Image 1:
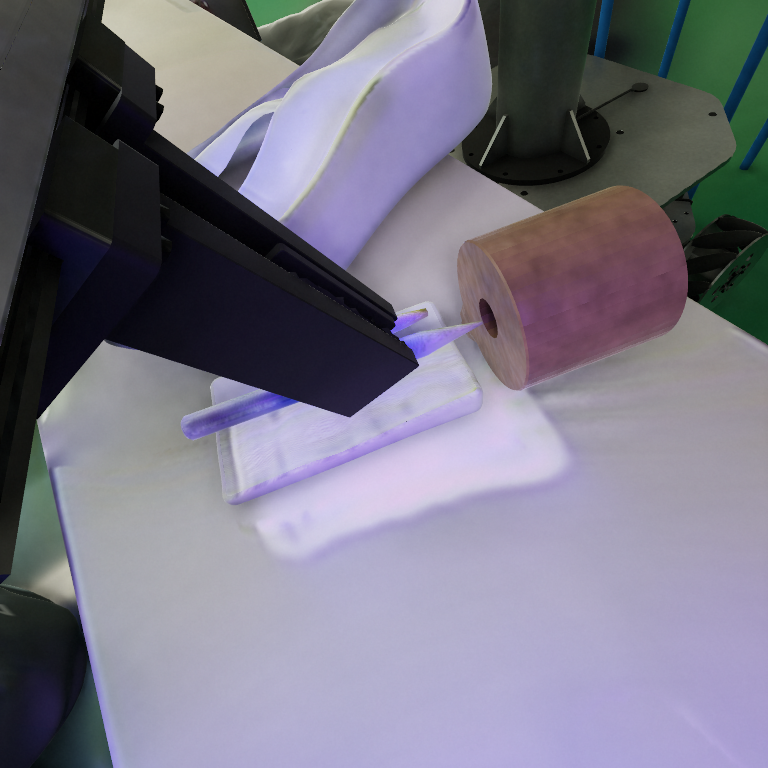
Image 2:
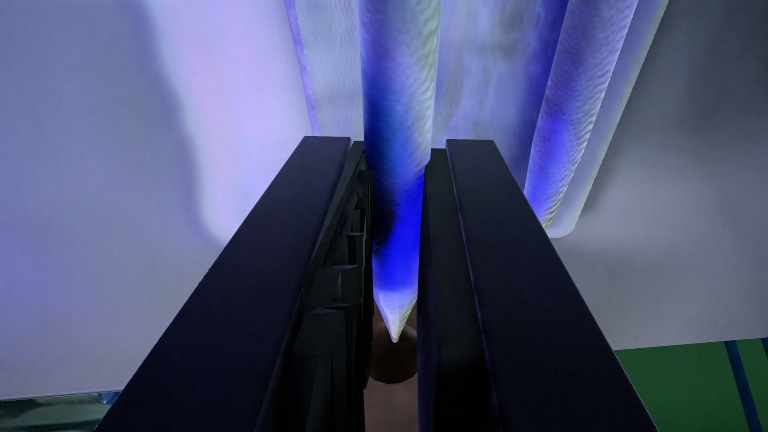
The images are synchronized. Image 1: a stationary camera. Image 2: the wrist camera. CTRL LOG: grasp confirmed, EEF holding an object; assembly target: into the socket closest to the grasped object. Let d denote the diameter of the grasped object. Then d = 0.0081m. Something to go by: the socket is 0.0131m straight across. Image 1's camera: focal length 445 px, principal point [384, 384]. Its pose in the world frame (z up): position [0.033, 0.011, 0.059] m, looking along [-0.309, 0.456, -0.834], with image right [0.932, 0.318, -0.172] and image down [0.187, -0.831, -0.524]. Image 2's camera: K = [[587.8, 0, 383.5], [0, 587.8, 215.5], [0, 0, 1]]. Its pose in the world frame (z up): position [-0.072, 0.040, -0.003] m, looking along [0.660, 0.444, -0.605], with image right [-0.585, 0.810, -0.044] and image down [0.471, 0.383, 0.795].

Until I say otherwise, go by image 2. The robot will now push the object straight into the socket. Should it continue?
Yes. It's lined up and straight, so guide it straight in.
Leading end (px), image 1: [482, 322]
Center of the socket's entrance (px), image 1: [488, 318]
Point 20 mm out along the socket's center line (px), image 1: [429, 340]
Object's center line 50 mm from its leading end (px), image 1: [334, 375]
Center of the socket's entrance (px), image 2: [391, 351]
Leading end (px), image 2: [394, 339]
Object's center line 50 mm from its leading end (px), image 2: [397, 170]
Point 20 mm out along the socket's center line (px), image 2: [389, 301]
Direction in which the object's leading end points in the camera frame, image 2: [0.01, 0.60, 0.80]
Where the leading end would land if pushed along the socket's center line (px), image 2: [395, 343]
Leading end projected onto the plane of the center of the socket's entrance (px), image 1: [487, 320]
